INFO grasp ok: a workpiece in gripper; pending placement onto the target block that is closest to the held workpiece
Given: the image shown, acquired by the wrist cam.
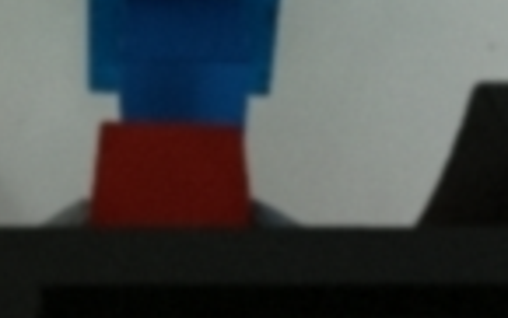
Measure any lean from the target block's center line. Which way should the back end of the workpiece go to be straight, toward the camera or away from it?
Away from the camera, by 4°.

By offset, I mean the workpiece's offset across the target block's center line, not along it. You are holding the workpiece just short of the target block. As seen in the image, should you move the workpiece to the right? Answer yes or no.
Yes

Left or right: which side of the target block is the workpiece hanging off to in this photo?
left
